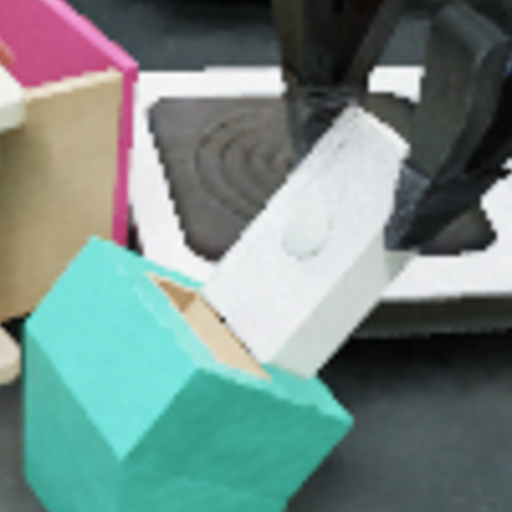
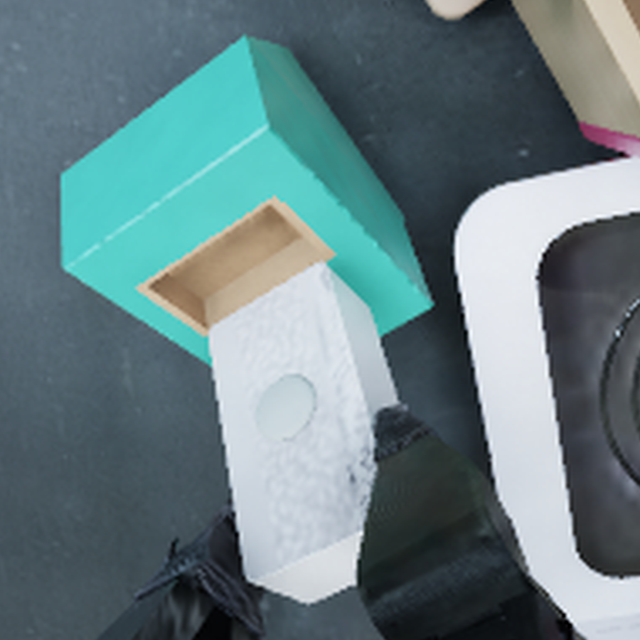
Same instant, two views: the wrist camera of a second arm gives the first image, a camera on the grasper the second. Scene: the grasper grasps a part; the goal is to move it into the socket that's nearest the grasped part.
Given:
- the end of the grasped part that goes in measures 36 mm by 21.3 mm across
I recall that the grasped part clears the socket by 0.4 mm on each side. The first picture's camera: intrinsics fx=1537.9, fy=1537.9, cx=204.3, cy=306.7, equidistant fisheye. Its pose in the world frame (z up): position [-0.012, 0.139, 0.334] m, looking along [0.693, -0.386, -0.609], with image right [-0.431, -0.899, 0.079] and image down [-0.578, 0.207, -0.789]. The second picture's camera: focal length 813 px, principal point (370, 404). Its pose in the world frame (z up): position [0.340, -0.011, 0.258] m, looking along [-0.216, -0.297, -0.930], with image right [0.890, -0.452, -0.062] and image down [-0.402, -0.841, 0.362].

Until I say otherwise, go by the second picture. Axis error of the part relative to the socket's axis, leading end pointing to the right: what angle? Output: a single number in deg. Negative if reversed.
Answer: 0

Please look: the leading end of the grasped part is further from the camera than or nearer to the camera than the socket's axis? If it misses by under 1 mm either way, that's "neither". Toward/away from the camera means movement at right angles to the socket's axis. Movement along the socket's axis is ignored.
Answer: Further

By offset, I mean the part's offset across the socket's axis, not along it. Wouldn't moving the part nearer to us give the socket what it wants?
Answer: Yes

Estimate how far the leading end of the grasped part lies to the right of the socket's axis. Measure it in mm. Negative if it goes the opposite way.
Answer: 10.2

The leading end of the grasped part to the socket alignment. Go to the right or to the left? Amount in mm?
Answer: Left, 10.2 mm

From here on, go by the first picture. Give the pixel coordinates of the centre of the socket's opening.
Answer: (208, 325)

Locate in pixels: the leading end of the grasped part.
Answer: (252, 336)

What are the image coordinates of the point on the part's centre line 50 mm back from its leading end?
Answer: (362, 205)

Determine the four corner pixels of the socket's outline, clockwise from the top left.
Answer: (151, 275), (199, 295), (266, 375), (218, 358)

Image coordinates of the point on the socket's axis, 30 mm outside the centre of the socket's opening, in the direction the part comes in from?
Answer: (274, 243)

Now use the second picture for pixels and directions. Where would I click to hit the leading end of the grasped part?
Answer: (288, 314)

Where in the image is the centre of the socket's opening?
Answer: (237, 271)

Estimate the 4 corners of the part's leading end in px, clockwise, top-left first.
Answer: (207, 327), (323, 258), (367, 302), (258, 364)

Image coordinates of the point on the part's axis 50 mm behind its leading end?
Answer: (326, 482)

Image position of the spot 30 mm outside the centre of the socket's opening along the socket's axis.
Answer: (255, 368)

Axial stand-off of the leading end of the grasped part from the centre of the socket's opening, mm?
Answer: 1.5 mm

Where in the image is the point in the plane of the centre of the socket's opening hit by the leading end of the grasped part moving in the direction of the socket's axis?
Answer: (287, 310)

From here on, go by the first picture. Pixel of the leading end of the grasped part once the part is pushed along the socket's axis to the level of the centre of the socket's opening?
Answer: (248, 340)
